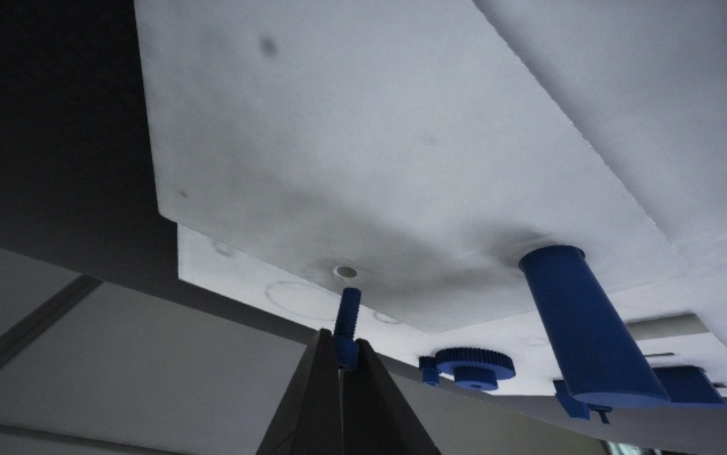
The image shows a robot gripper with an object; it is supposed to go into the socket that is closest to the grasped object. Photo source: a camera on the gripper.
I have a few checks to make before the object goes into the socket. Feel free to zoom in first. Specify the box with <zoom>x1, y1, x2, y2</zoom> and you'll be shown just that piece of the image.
<zoom>290, 240, 440, 390</zoom>
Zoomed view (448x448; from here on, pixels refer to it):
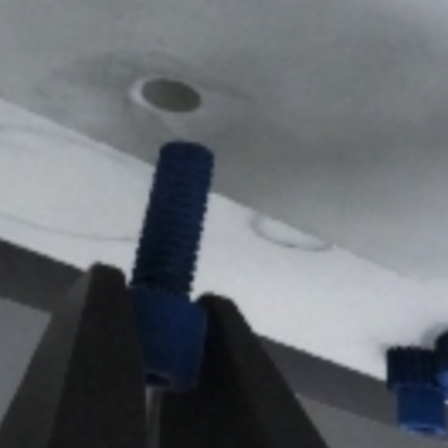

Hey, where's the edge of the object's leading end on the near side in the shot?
x=191, y=141

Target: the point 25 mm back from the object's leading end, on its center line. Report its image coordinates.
x=148, y=349

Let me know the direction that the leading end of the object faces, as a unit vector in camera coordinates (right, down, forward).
[0.15, -0.73, 0.67]

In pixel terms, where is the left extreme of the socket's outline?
x=140, y=90

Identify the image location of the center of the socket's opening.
x=170, y=97

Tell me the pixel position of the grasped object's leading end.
x=187, y=154

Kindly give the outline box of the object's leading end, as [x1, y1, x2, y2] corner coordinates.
[160, 140, 215, 167]

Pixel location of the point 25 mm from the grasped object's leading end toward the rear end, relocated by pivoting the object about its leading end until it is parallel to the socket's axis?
x=147, y=349

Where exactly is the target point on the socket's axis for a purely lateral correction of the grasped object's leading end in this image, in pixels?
x=160, y=140

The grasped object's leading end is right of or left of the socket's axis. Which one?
right

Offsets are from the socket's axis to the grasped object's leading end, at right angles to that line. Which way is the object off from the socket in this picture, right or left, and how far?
Right, 4 mm

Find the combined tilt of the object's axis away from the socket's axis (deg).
0°

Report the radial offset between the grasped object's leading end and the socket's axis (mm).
5 mm
